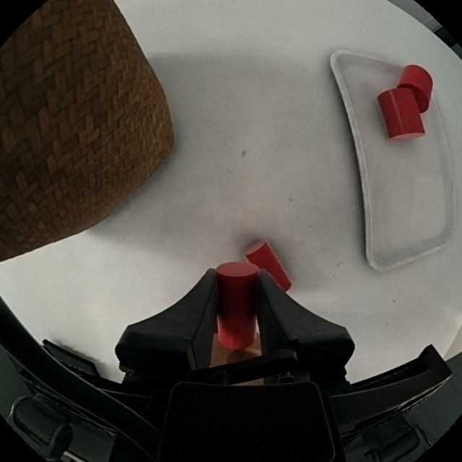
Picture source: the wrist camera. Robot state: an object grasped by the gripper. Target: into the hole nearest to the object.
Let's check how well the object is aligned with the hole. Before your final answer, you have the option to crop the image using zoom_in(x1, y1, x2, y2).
zoom_in(150, 250, 310, 410)
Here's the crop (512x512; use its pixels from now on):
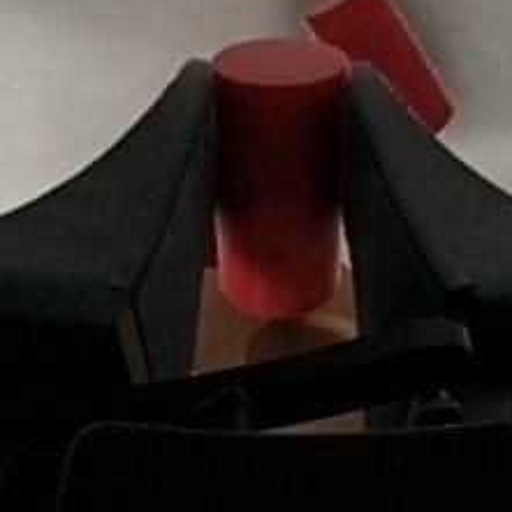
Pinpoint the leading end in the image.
(279, 279)
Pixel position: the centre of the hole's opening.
(310, 353)
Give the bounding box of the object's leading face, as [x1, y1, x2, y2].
[220, 245, 339, 319]
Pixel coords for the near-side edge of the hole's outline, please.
(309, 400)
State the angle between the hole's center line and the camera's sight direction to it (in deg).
44 deg
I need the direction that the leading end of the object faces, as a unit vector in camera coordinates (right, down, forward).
[0.01, 0.98, 0.18]
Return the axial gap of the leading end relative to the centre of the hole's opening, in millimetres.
12.4 mm
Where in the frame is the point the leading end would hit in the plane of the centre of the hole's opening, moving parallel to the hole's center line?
(279, 322)
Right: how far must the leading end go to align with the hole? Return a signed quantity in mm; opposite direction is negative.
+6.6
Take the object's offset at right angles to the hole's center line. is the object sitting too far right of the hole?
no
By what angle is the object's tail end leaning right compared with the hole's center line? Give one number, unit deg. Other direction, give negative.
0
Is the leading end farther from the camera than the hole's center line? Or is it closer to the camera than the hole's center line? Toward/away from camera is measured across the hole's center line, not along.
Farther
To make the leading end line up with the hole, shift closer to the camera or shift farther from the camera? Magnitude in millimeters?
Closer, 9.5 mm
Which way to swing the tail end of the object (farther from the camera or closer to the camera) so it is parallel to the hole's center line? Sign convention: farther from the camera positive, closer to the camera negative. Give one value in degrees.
+1
